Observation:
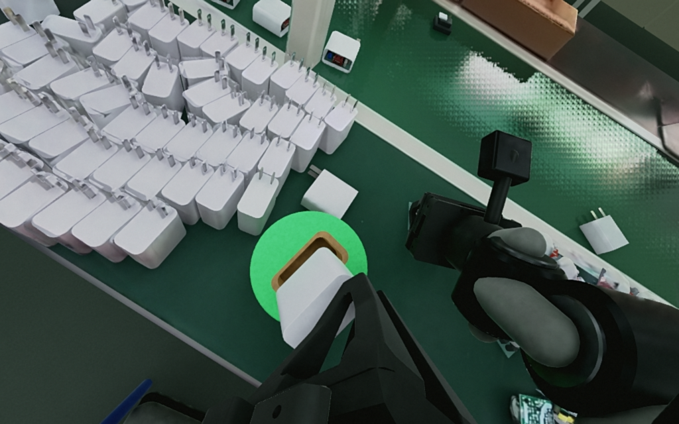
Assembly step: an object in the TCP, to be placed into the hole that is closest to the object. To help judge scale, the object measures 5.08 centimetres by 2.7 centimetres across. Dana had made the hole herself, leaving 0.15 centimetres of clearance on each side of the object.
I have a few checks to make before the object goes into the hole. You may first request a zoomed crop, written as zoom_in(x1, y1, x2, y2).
zoom_in(220, 220, 370, 370)
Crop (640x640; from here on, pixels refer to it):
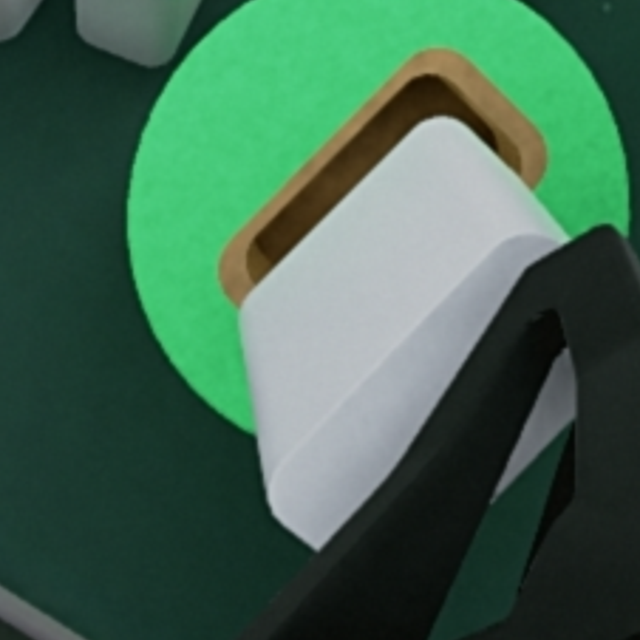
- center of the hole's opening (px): [386, 212]
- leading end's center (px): [387, 259]
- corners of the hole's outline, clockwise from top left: [429, 58], [537, 165], [342, 369], [229, 261]
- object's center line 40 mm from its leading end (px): [439, 373]
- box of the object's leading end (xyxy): [221, 100, 544, 414]
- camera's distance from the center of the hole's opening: 25.3 cm
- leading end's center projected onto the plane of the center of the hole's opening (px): [377, 228]
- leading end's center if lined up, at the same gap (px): [397, 241]

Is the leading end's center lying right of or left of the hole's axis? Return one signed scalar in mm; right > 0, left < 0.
-2

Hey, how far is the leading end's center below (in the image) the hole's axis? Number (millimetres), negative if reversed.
3

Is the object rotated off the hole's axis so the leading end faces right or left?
left

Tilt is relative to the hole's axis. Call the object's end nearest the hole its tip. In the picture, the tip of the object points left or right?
left

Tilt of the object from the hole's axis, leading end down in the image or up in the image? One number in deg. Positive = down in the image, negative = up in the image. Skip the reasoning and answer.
-12

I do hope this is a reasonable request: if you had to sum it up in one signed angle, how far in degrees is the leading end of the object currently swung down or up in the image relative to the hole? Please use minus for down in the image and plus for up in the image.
+12°

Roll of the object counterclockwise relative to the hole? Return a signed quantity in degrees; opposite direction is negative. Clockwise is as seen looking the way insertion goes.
0

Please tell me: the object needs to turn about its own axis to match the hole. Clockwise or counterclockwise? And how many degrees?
0°
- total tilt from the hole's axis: 14°
